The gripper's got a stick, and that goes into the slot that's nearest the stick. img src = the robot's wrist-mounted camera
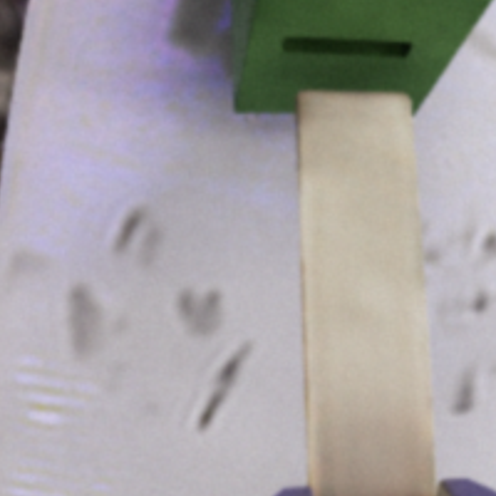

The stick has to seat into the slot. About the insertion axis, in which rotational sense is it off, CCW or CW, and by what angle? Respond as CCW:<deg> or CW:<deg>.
CCW:5

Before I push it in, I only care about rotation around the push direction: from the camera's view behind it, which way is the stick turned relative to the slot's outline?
Counterclockwise

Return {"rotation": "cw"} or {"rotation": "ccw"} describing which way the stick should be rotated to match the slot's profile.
{"rotation": "cw"}

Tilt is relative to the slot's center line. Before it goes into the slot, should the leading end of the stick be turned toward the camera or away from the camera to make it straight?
toward

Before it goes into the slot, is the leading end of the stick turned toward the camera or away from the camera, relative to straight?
away

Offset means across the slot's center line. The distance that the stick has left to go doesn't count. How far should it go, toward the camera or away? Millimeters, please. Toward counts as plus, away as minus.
+5 mm

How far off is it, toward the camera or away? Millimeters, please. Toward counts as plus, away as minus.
-5 mm

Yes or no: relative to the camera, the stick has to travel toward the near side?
Yes
